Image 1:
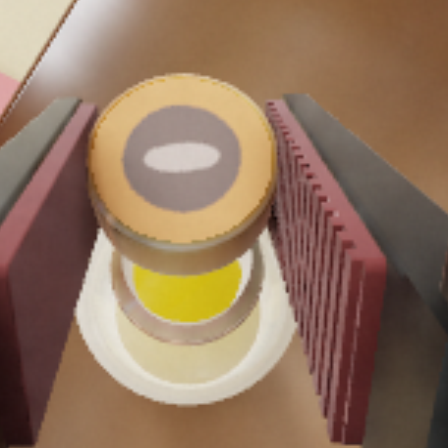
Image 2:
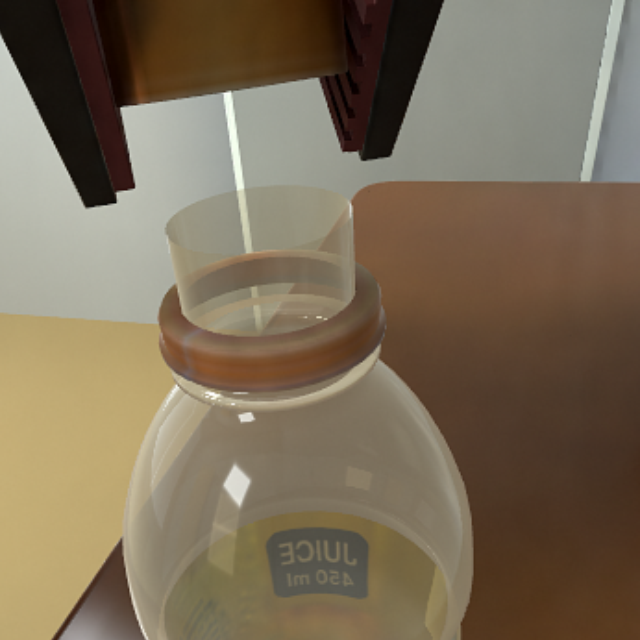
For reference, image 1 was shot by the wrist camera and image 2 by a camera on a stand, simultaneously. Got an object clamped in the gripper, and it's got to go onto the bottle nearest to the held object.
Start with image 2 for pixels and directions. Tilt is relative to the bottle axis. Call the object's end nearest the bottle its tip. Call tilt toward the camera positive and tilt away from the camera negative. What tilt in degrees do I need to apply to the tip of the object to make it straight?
-9°
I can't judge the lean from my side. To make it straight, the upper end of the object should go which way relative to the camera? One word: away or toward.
toward
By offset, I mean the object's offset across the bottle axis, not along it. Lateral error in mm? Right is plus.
-2 mm
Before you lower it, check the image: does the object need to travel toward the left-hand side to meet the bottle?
No
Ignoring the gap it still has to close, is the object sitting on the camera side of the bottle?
No
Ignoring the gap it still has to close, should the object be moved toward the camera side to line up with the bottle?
Yes
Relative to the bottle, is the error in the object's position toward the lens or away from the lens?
Away from the lens
